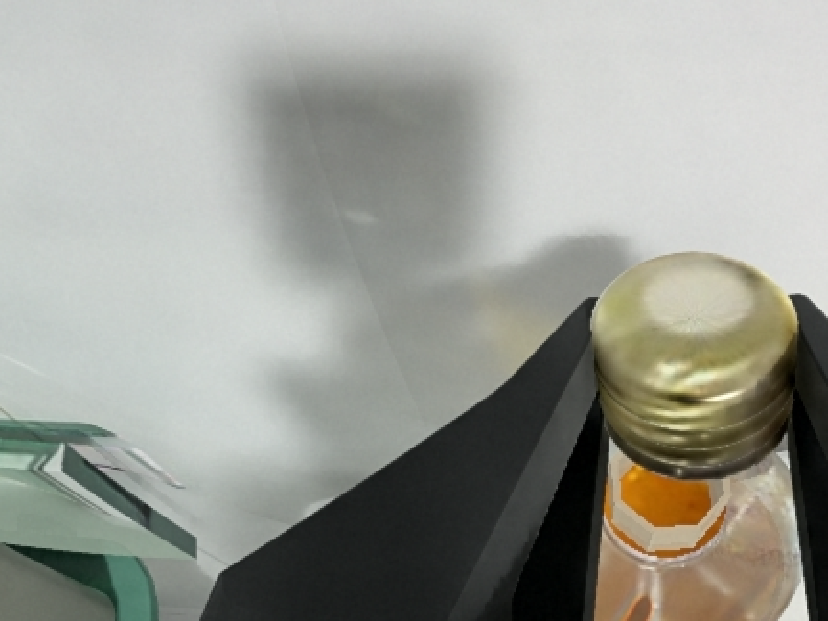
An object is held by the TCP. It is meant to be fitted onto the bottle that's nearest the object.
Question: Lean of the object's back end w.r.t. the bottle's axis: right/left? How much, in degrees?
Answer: left, 10 degrees

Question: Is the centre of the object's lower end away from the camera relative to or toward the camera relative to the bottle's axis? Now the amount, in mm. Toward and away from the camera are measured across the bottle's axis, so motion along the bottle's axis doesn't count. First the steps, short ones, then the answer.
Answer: Bottom at [697, 399], bottle at [671, 478]
Gap along the axis ≈ 34.1 mm
Pushed straight on, it lands at [673, 470]
Its miss has a component of 8.2 px away from the camera
Scale that way ≈ 4.88 px/mm
Offset = 8.2 / 4.88 = 1.7 mm
=> away, 1.7 mm

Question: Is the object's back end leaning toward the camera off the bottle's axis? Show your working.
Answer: Bottom at [697, 399]
10 mm back along its center line: [697, 358]
If it were straight, that would be at [706, 370]
The difference has a component of 9.3 px away from the camera
At about 6.26 px/mm, that's 9.3 / 6.26 = 1.5 mm
Its back end leans asin(1.5 / 10) = 9° that way, so its bottom points toward the camera
=> no

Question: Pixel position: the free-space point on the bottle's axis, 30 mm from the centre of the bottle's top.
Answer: [691, 419]
